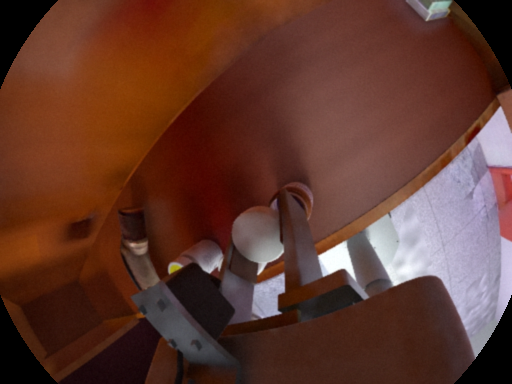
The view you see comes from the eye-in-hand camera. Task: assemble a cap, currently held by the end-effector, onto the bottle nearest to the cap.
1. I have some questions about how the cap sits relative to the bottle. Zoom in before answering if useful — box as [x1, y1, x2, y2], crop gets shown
[220, 180, 320, 280]
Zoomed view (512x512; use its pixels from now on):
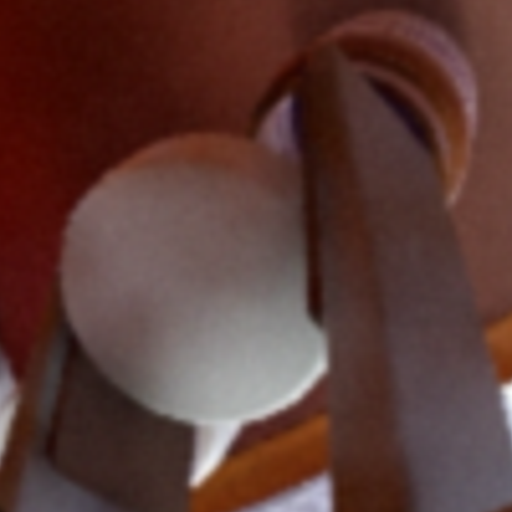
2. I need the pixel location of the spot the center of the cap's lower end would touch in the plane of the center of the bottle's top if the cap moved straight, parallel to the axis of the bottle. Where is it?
(260, 217)
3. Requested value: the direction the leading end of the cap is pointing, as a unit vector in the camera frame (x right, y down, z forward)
[0.35, -0.19, 0.92]
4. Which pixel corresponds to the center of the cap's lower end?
(218, 267)
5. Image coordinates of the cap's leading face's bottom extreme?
(219, 387)
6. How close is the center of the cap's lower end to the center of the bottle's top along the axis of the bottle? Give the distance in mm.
Can't tell exactly from this far: roughly 12 to 28 mm. A closer look would settle it.
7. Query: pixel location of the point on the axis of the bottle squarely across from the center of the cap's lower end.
(311, 218)
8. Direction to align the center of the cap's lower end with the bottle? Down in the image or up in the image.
Up
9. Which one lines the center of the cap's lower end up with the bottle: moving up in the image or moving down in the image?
Up
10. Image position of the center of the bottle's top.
(341, 173)
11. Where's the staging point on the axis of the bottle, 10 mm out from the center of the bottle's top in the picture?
(329, 191)
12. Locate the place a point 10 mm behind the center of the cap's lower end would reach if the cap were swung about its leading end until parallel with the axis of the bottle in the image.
(195, 294)
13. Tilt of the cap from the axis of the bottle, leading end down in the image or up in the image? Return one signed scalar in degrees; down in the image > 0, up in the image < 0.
-2.9
